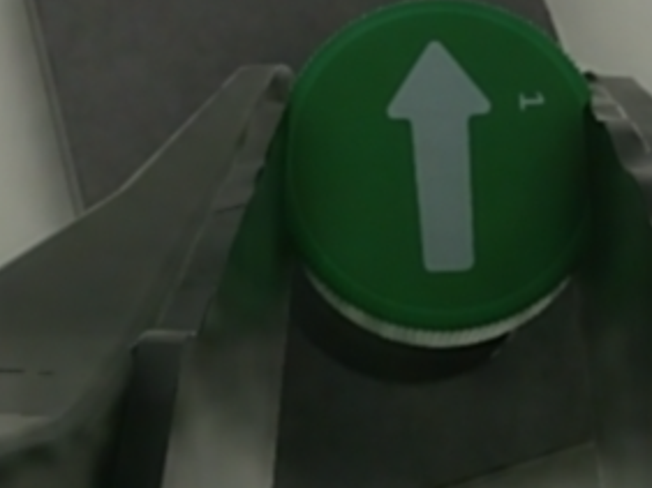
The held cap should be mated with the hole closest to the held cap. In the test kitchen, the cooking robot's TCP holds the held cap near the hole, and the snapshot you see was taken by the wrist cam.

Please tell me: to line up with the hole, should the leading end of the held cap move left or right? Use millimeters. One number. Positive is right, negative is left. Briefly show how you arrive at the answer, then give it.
Leading end at [438, 182], hole at [407, 238]
Gap along the axis ≈ 29.3 mm
Pushed straight in, it lands at [383, 259]
Its miss has a component of 23.9 px left
Scale that way ≈ 8.87 px/mm
Offset = 23.9 / 8.87 = 2.7 mm
Answer: +2.7
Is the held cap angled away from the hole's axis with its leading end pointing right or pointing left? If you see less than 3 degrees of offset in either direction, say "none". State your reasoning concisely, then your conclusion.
Leading end at [438, 182]
10 mm back along its center line: [441, 162]
If it were straight, that would be at [462, 149]
The difference has a component of 20.7 px left
At about 11.16 px/mm, that's 20.7 / 11.16 = 1.9 mm
Its back end leans asin(1.9 / 10) = 11° that way, so its leading end points right
Answer: Right
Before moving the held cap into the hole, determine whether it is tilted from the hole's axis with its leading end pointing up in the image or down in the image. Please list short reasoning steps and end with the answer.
Leading end at [438, 182]
10 mm back along its center line: [441, 162]
If it were straight, that would be at [462, 149]
The difference has a component of 12.7 px down in the image
At about 10.95 px/mm, that's 12.7 / 10.95 = 1.2 mm
Its back end leans asin(1.2 / 10) = 7° that way, so its leading end points up in the image
Answer: Up
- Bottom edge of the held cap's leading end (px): [439, 346]
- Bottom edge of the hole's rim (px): [407, 383]
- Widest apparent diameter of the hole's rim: 285 px
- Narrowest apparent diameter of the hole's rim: 270 px
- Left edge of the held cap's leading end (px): [279, 178]
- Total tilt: 13 degrees
